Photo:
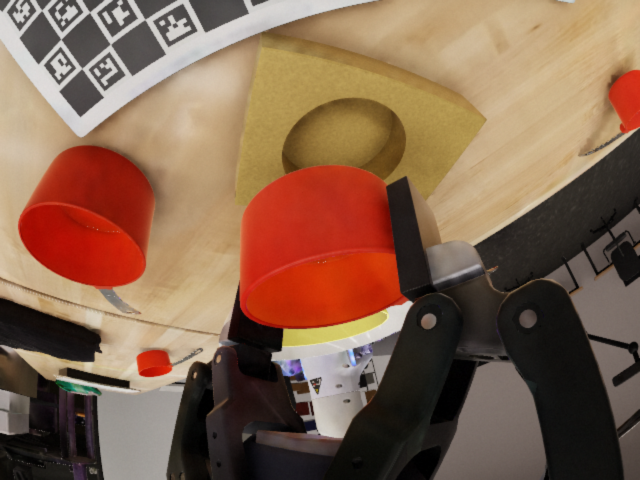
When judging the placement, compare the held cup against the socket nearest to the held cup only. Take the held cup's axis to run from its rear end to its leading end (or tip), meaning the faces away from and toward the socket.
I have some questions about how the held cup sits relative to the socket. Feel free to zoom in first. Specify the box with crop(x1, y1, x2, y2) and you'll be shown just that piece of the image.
crop(100, 40, 480, 420)
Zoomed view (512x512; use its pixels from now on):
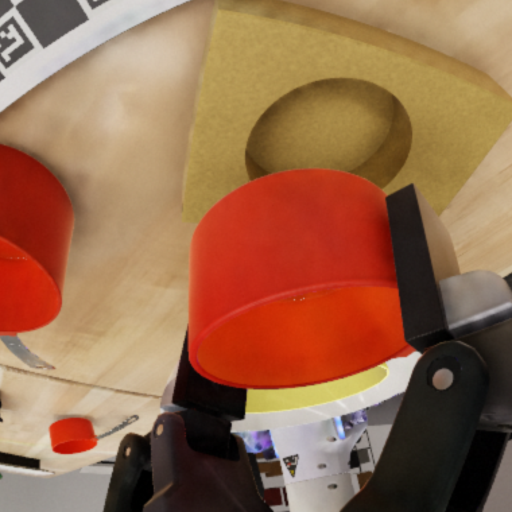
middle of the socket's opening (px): (332, 154)
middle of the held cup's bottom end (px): (295, 244)
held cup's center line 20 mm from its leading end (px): (308, 303)
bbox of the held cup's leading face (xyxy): [192, 164, 393, 297]
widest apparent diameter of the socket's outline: 171 px
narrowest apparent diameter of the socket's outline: 130 px
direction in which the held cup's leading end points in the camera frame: [-0.17, -0.82, 0.55]
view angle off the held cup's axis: 53°
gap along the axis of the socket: 38.9 mm
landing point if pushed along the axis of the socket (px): (276, 160)
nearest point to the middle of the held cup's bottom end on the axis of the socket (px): (362, 234)
